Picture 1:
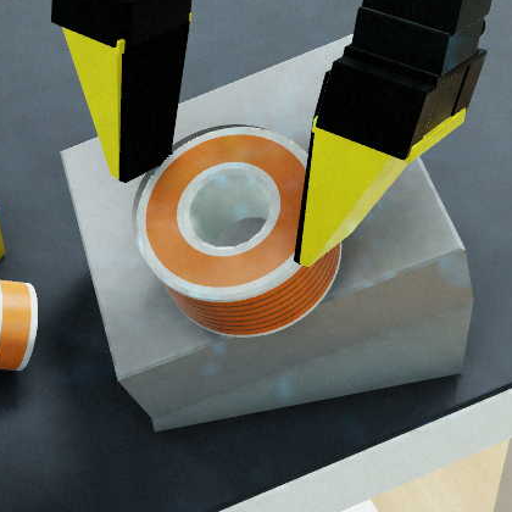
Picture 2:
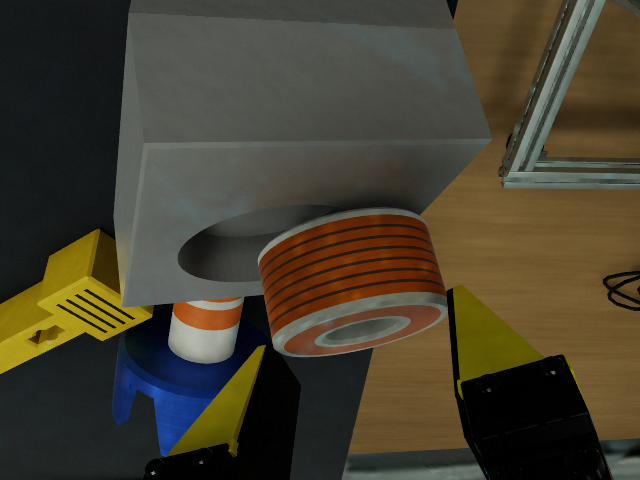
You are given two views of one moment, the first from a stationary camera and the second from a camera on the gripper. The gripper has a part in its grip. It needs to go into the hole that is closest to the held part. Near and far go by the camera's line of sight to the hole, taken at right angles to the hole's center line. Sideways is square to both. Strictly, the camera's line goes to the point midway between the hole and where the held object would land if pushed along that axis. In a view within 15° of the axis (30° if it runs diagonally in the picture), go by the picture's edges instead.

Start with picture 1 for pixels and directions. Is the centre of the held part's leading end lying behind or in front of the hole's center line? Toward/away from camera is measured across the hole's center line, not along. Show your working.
Picture 1: leading end at (251, 253), hole at (221, 204)
Picture 2: leading end at (342, 244), hole at (273, 247)
Let g be the gap along the axis, d the offset away from picture 1's camera, and s the offset to the right in picture 1
s ≈ 1.0 mm
In picture 1 it looks -13.8 mm out along the axis: 0.54 g + 0.84 d = -13.8
In picture 2 it looks 2.4 mm out along the axis: 0.93 g - 0.07 d - 0.36 s = 2.4
Solving: g = 1.7 mm, d = -17.5 mm
So: in front
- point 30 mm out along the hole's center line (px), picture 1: (189, 142)
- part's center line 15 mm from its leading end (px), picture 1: (236, 225)
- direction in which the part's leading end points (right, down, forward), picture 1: [0.30, 0.50, 0.81]
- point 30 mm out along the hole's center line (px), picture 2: (295, 363)
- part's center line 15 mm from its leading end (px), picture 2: (355, 299)
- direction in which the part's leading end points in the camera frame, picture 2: [-0.20, -0.91, 0.36]
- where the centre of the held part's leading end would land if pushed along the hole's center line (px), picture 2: (340, 238)
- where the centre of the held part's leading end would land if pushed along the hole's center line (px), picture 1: (252, 256)

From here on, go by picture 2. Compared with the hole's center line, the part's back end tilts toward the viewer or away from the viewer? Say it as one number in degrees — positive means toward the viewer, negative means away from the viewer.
0

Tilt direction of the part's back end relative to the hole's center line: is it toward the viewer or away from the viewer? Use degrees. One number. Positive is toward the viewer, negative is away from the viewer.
0
